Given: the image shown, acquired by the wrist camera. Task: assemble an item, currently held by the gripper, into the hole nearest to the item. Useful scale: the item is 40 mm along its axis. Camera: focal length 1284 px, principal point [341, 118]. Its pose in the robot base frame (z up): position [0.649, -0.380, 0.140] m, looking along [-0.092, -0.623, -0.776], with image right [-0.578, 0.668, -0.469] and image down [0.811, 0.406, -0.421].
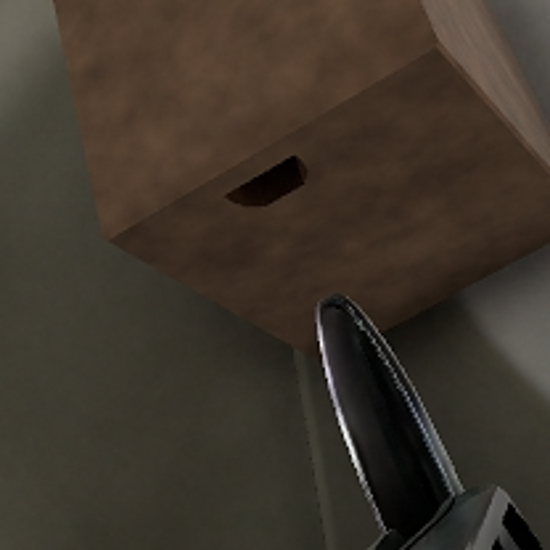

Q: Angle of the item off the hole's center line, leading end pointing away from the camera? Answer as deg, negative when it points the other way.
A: -15
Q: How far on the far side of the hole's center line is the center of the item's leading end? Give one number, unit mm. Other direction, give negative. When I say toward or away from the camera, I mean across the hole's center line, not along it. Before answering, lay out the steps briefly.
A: Leading end at [335, 298], hole at [272, 185]
Gap along the axis ≈ 19.2 mm
Pushed straight in, it lands at [280, 129]
Its miss has a component of 51.3 px towards the camera
Scale that way ≈ 5.81 px/mm
Offset = 51.3 / 5.81 = 8.8 mm
Answer: -8.8
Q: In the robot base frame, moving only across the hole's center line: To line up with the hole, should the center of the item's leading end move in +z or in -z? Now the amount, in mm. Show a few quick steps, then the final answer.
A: Move right ≈ -2.4 mm, along [-0.80, 0.48, -0.36]
Move away from the camera ≈ 8.8 mm, along [0.31, -0.19, -0.93]
z: -2.4 × -0.36 + 8.8 × -0.93 = -7.3 mm
Answer: 7.3 mm -z
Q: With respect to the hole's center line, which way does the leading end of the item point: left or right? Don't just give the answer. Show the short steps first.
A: Leading end at [335, 298]
10 mm back along its center line: [381, 405]
If it were straight, that would be at [368, 400]
The difference has a component of 11.4 px right
At about 11.99 px/mm, that's 11.4 / 11.99 = 1.0 mm
Its rear end leans asin(1.0 / 10) = 6° that way, so its leading end points left
Answer: Left
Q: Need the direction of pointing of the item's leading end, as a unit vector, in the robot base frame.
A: [-0.50, -0.82, 0.28]
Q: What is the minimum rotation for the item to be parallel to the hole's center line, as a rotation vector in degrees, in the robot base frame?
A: [14, -8, 0]
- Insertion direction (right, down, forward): [-0.28, -0.76, 0.58]
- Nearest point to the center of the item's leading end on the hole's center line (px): [323, 350]
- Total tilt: 16°
